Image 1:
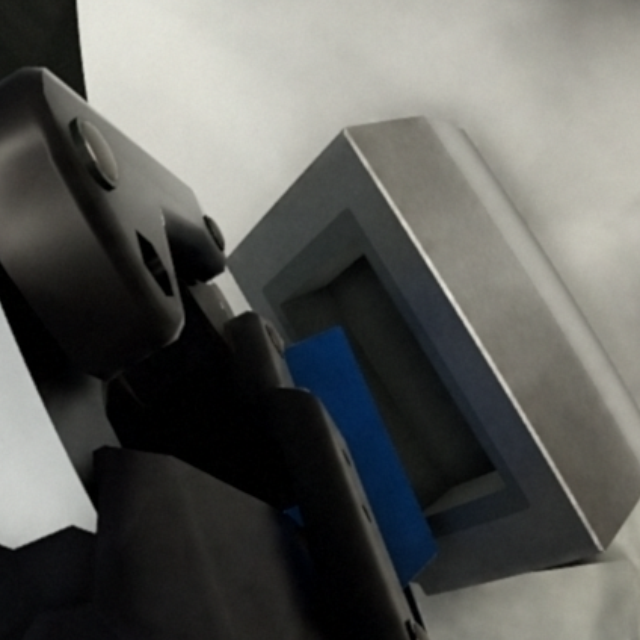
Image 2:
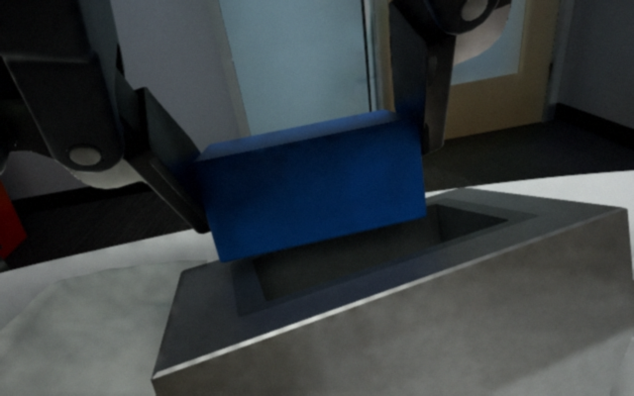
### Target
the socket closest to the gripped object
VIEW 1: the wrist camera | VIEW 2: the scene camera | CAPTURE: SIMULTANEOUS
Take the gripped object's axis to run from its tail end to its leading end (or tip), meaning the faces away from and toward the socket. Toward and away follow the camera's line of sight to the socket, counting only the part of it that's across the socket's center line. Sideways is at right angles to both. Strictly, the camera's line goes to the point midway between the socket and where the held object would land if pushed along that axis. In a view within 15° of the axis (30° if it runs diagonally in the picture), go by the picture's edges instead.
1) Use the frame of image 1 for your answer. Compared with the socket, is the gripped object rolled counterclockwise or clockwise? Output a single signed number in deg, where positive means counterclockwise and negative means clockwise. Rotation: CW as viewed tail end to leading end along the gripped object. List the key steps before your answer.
Across its leading end, its midline runs from (298, 342) to (394, 558)
Matched to the socket, that would run from (284, 350) to (409, 554)
So it's rolled about 10° clockwise
So: -10
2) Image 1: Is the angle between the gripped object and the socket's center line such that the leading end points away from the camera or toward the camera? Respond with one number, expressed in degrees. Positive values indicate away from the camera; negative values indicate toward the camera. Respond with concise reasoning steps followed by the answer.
Leading end at (347, 453)
10 mm back along its center line: (323, 470)
If it were straight, that would be at (319, 472)
The difference has a component of 4.0 px toward the camera
At about 2.52 px/mm, that's 4.0 / 2.52 = 1.6 mm
Its tail end leans asin(1.6 / 10) = 9° that way, so its leading end points away from the camera
So: 9
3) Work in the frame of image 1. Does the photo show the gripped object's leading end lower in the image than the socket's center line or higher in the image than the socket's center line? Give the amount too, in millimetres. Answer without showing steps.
lower, 7.8 mm
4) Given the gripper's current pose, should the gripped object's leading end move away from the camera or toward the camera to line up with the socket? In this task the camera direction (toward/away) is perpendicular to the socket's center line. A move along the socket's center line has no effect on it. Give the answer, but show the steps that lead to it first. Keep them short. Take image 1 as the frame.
Image 1: leading end at (347, 453), socket at (384, 390)
Image 2: leading end at (319, 222), socket at (370, 241)
Let g be the gap along the axis, d the offset away from image 1's camera, and s the offset downward in image 1
s ≈ 7.8 mm
In image 1 it looks 15.9 mm out along the axis: 0.72 g + 0.69 d - 0.02 s = 15.9
In image 2 it looks 8.9 mm out along the axis: 0.95 g + 0.29 d - 0.12 s = 8.9
Solving: g = 4.8 mm, d = 18.3 mm
So: toward
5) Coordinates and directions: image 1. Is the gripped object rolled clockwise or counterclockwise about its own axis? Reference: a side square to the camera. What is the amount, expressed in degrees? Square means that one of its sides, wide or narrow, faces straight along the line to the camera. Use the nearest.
clockwise, 15°
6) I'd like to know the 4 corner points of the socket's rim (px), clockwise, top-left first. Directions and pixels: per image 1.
(279, 305), (354, 237), (507, 487), (410, 522)
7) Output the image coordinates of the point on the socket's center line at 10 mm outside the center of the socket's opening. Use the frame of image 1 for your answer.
(356, 407)
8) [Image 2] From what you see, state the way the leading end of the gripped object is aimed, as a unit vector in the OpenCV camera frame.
[0.18, 0.93, 0.32]
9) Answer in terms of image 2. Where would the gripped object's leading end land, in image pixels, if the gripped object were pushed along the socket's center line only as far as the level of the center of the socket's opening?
(322, 236)
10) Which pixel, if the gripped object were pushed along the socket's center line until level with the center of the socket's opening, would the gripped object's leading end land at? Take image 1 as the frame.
(360, 445)
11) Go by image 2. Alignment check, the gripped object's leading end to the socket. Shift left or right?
right
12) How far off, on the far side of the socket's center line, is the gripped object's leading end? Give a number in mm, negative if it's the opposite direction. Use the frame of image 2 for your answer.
14.5
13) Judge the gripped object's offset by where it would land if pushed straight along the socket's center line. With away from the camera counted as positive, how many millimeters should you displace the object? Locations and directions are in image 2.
-14.5 mm
